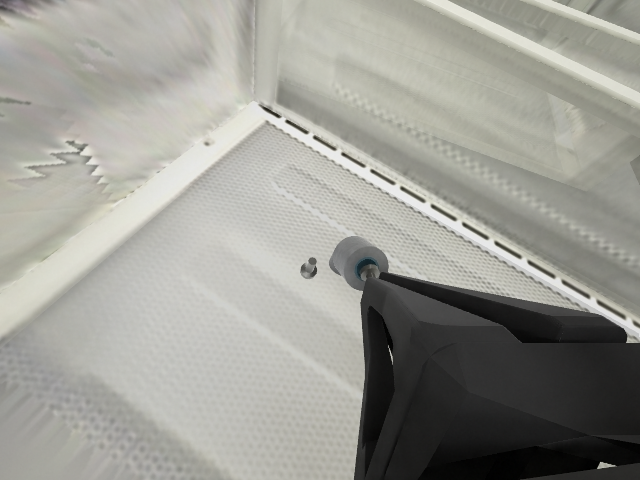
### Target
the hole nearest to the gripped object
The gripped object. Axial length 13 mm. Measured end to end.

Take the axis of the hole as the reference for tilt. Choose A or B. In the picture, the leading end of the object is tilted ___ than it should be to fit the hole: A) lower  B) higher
B
